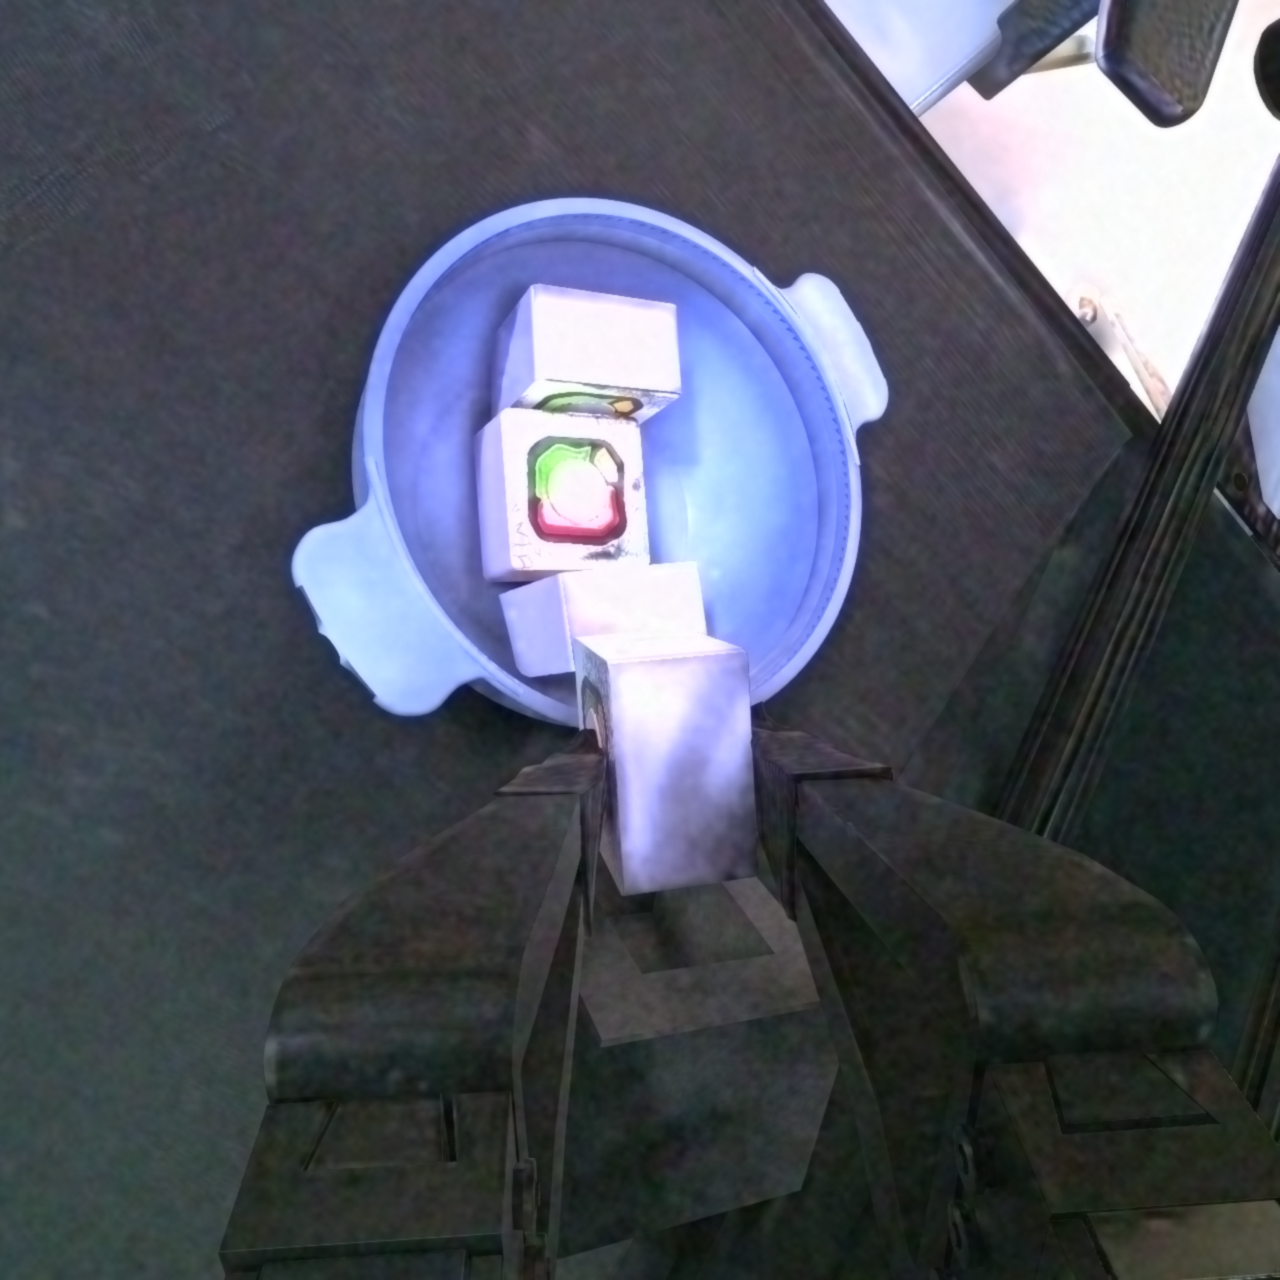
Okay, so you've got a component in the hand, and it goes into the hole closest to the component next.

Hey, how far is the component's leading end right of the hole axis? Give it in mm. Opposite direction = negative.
0

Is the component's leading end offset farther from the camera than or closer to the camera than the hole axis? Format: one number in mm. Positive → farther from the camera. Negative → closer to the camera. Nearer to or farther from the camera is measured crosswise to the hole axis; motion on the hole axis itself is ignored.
2

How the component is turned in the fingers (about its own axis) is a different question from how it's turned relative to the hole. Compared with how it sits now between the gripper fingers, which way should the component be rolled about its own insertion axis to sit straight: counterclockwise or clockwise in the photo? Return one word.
clockwise

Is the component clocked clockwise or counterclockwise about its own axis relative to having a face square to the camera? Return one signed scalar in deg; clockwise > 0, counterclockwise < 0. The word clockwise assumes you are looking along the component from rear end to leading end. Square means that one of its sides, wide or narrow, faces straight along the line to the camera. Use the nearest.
-12

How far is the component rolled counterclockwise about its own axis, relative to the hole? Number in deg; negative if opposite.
-12

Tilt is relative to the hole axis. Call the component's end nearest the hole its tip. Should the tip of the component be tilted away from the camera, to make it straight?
Yes

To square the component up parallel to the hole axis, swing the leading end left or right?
Left

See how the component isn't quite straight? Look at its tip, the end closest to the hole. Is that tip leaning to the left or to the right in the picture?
Right

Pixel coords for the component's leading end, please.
[663, 849]

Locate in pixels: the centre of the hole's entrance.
[658, 886]

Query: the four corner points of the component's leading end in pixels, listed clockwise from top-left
[586, 824], [694, 810], [758, 880], [623, 900]

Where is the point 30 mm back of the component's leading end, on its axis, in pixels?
[653, 682]

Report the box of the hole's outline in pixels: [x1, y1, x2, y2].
[556, 820, 777, 974]

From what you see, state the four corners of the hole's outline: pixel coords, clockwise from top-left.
[556, 828], [672, 820], [777, 953], [639, 974]

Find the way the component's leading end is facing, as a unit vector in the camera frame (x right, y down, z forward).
[0.06, 0.99, 0.12]

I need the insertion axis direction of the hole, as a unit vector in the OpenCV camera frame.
[-0.17, 0.93, 0.32]

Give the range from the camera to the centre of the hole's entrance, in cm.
16.5 cm

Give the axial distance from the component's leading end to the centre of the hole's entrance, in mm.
6 mm

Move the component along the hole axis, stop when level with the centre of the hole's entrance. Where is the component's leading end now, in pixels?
[657, 880]
